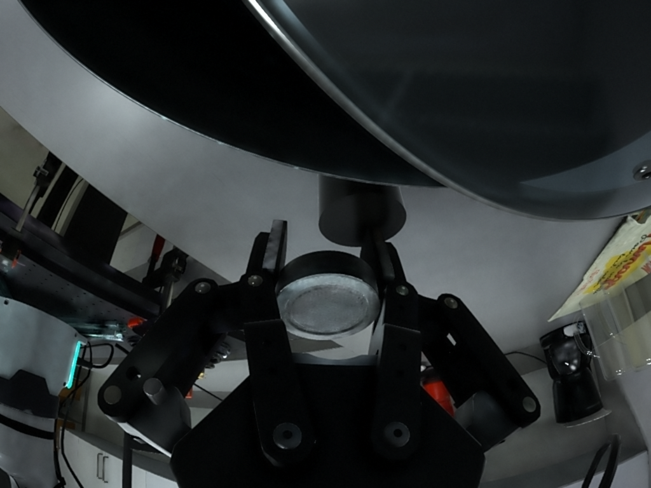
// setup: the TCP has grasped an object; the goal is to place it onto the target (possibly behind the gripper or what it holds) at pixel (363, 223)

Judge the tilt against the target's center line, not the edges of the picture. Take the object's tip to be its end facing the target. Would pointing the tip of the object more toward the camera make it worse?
No
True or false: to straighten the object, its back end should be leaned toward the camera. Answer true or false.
false
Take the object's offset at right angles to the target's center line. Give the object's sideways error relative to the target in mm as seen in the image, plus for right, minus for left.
-18.4 mm
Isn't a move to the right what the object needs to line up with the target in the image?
Yes
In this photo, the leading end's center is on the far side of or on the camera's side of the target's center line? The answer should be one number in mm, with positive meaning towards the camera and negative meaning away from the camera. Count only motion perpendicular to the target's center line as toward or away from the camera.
-0.4
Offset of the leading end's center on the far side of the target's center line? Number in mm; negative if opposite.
0.4
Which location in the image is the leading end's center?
(325, 287)
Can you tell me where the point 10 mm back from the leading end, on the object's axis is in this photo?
(326, 306)
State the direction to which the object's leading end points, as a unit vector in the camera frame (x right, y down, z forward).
[-0.04, -0.65, 0.76]
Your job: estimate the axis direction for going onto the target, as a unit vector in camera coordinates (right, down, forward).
[-0.04, -0.83, 0.56]
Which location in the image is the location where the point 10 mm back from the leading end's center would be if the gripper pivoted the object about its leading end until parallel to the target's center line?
(326, 310)
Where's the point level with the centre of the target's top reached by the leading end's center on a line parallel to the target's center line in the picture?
(323, 227)
